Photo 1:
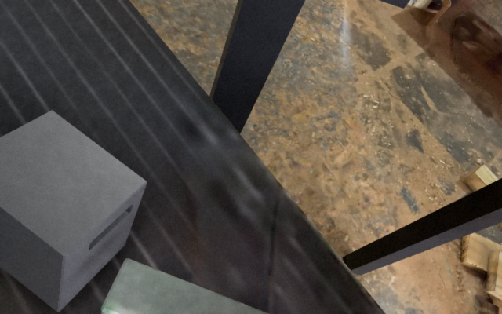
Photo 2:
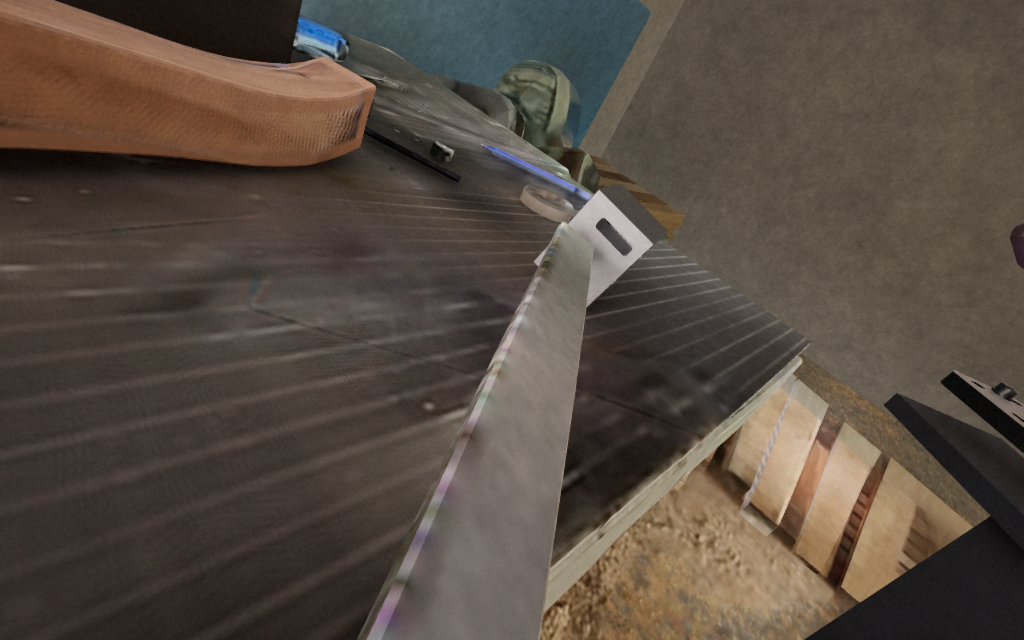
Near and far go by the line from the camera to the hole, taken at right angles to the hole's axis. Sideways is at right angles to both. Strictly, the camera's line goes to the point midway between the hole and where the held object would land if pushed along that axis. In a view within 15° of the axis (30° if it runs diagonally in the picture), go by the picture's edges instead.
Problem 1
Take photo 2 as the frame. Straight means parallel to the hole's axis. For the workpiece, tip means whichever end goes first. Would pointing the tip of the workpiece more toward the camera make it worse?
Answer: No
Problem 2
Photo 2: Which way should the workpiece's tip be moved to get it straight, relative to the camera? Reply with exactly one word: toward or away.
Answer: toward
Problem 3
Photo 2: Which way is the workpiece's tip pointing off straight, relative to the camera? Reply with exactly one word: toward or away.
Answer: away
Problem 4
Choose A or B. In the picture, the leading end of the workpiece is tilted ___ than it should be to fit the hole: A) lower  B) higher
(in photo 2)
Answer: B
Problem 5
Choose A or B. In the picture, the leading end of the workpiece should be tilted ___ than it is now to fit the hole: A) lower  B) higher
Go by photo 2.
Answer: A
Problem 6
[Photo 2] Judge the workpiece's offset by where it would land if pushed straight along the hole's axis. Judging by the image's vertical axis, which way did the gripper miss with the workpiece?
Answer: Up
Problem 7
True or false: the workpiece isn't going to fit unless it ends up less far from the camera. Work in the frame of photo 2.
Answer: True
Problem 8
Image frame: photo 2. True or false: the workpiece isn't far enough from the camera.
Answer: False
